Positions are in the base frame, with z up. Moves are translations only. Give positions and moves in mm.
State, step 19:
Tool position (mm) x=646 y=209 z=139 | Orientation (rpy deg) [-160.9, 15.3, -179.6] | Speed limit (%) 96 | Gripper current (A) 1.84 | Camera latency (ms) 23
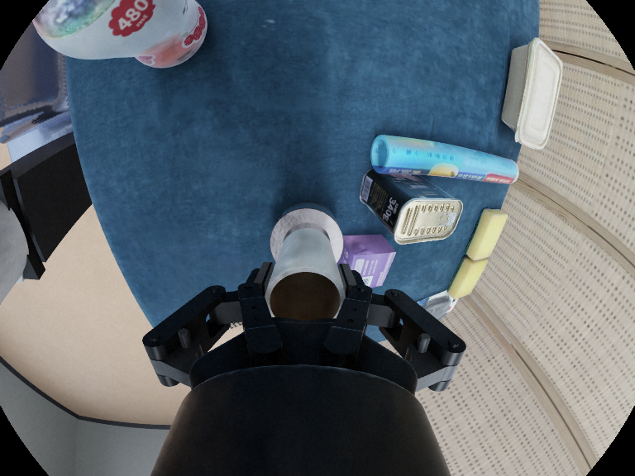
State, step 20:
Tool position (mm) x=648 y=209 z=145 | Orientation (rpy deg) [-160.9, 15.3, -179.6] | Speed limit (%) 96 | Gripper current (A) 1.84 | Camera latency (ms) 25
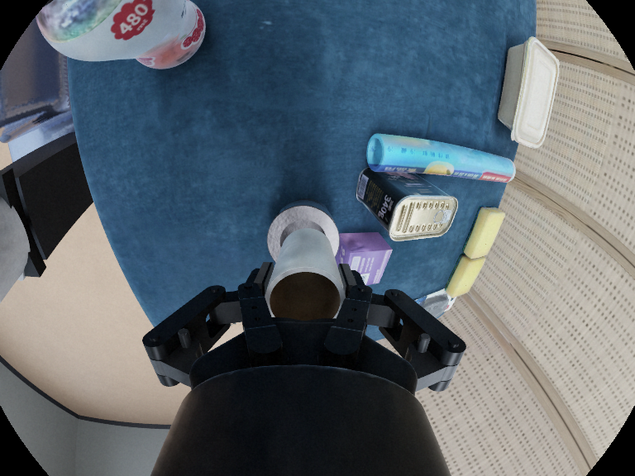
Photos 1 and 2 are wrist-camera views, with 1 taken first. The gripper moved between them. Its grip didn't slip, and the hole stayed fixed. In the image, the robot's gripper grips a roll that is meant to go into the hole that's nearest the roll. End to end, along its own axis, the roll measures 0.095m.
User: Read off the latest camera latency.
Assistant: 25 ms
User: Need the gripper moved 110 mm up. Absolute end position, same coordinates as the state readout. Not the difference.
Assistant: x=648 y=209 z=255
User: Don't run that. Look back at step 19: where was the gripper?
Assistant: x=646 y=209 z=139
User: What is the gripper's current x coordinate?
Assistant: 648 mm
